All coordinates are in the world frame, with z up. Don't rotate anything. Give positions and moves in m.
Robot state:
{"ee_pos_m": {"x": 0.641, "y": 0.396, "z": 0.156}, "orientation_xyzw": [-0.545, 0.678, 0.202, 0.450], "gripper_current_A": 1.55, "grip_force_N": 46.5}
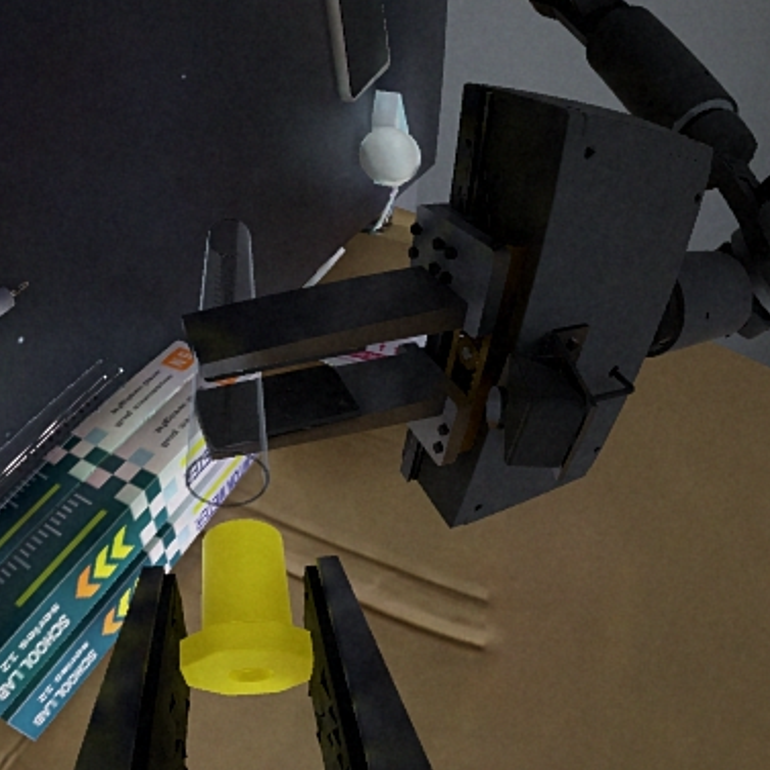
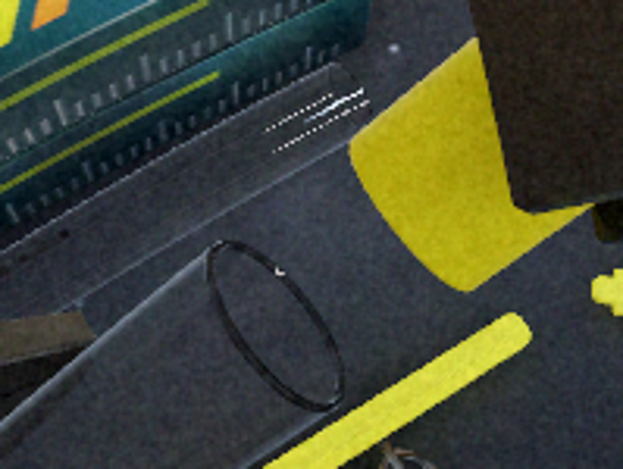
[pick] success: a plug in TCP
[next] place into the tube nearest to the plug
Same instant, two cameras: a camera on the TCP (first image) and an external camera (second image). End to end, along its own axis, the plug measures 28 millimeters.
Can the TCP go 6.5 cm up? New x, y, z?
{"x": 0.641, "y": 0.396, "z": 0.221}
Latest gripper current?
1.55 A
